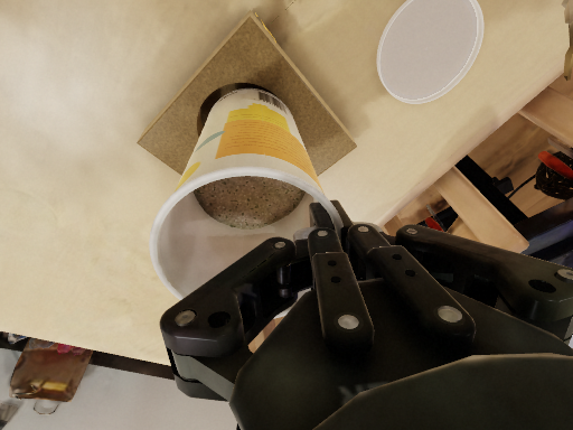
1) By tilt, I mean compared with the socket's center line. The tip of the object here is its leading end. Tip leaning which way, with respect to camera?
Away from the camera.
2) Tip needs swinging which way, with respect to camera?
Toward the camera.
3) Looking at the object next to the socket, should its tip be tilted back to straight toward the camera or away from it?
Its tip should be tilted back toward the camera.
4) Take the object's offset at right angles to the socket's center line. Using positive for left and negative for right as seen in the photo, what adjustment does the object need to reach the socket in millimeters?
+5.9 mm
